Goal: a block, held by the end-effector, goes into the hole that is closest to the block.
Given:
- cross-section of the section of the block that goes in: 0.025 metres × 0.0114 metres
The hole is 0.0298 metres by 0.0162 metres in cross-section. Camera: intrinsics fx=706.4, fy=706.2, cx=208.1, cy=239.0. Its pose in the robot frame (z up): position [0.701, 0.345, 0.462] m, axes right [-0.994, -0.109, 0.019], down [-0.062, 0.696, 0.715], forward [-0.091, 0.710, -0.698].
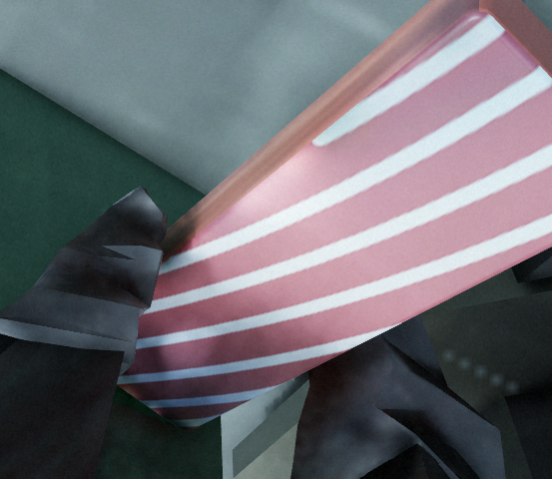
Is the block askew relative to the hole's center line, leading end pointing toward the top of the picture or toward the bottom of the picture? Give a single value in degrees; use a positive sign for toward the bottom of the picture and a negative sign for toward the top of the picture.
-2
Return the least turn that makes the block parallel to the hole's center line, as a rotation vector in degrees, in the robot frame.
[6, -4, -4]
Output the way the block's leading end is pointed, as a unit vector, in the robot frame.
[0.50, 0.86, -0.13]
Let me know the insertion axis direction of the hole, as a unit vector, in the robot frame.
[0.56, 0.83, 0.00]
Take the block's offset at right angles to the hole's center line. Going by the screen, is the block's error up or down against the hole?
The error is down on the screen.
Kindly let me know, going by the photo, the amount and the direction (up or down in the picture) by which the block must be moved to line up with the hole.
Up, 2.5 mm
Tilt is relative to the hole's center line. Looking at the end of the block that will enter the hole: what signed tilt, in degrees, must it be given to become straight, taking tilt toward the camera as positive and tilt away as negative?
8°
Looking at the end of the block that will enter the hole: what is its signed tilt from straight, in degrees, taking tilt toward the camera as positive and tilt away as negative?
-8°
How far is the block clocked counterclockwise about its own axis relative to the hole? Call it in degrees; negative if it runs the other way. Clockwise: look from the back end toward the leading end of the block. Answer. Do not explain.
-16
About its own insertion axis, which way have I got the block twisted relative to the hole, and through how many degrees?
Clockwise, through 16 degrees.
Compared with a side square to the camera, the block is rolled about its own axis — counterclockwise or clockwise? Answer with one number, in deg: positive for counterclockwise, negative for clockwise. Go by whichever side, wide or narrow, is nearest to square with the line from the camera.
+26
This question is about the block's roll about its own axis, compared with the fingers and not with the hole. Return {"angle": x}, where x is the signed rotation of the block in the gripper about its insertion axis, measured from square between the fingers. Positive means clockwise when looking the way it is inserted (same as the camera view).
{"angle": 11}
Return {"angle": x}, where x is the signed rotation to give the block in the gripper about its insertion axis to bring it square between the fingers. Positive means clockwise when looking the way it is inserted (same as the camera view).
{"angle": -11}
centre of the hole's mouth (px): [119, 359]
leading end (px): [137, 364]
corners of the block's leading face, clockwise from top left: [89, 295], [205, 379], [185, 435], [60, 347]
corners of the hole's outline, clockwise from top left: [47, 284], [189, 351], [189, 432], [31, 368]
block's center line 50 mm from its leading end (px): [363, 211]
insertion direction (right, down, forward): [-0.65, 0.54, 0.54]
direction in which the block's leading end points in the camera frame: [-0.59, 0.47, 0.66]
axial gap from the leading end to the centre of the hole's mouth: 2.8 mm
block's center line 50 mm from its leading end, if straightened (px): [375, 184]
